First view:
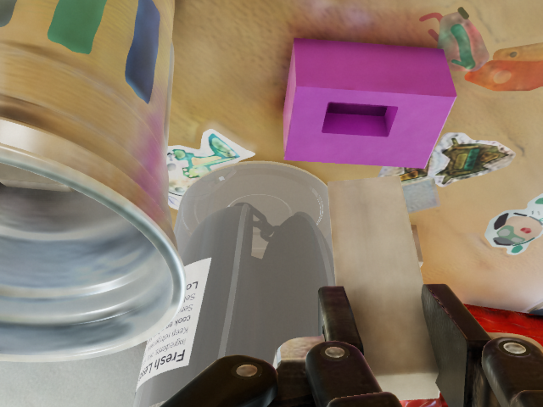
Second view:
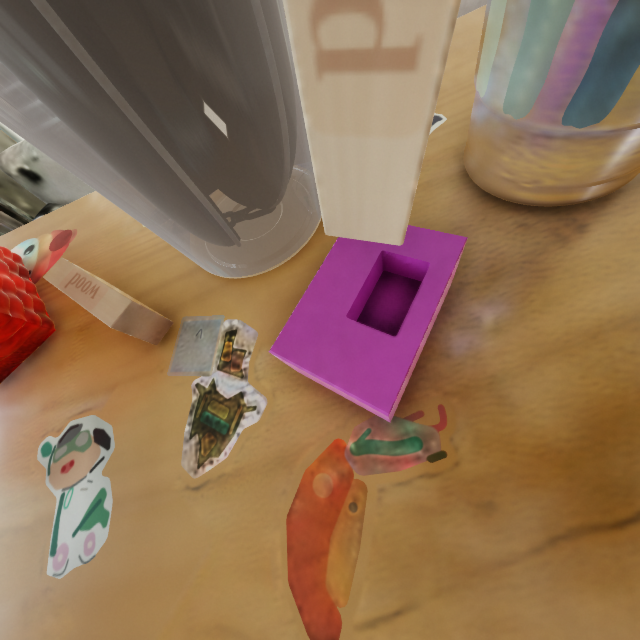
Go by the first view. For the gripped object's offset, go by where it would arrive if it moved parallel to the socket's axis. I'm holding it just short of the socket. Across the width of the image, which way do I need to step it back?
To the right.

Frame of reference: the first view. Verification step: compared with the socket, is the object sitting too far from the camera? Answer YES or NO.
YES

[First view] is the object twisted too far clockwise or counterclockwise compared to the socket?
counterclockwise

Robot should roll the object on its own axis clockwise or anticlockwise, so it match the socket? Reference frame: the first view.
clockwise

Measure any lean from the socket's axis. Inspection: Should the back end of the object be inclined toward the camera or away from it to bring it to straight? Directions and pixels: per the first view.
The back end should be inclined 7.1° away from the camera.

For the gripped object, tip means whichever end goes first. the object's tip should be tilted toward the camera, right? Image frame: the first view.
yes

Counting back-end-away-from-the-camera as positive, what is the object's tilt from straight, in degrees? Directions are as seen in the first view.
-7.1 degrees

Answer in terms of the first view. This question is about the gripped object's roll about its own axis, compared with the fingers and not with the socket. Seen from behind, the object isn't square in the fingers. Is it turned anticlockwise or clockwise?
anticlockwise

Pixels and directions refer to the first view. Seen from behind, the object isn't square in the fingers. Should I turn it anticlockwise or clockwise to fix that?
clockwise
